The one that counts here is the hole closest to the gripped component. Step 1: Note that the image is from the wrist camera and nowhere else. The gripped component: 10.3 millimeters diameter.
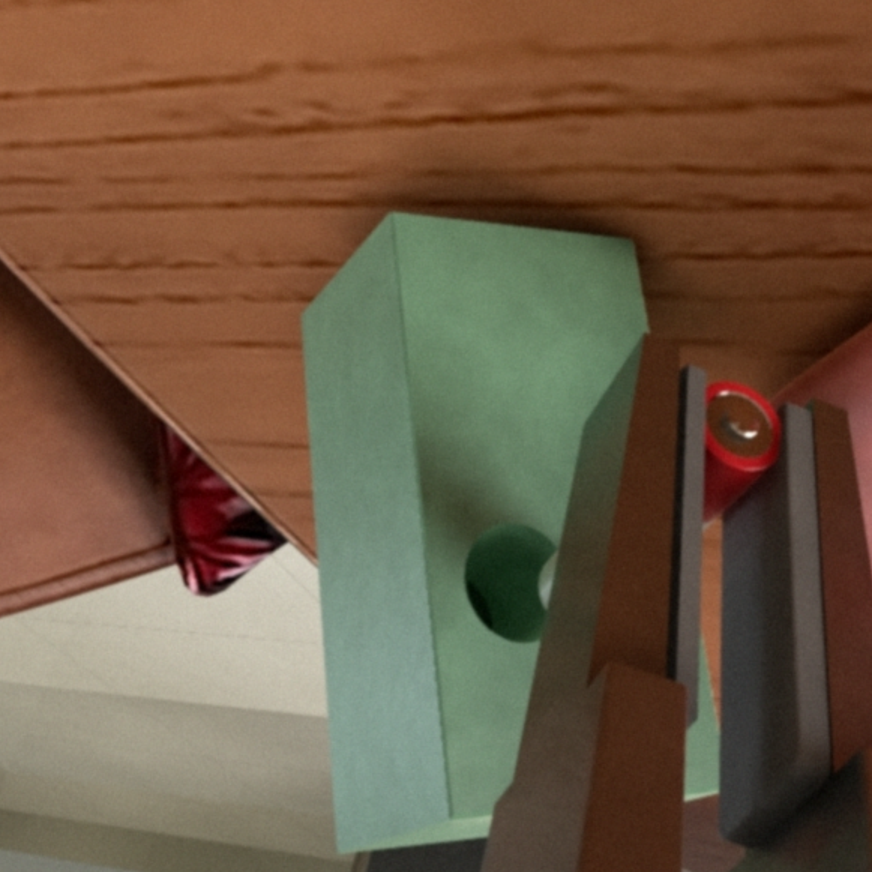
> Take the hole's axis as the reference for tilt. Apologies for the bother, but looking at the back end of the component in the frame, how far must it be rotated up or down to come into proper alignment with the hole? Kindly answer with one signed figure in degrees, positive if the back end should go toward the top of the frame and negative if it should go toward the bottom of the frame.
-10.1°
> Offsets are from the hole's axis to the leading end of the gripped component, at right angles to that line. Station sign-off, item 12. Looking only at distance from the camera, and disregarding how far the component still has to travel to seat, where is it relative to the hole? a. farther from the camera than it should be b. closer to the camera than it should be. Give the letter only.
a
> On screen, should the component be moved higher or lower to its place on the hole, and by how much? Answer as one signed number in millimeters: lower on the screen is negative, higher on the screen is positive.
+4.4 mm
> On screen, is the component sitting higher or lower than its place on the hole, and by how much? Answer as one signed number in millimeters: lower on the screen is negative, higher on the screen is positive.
-4.4 mm
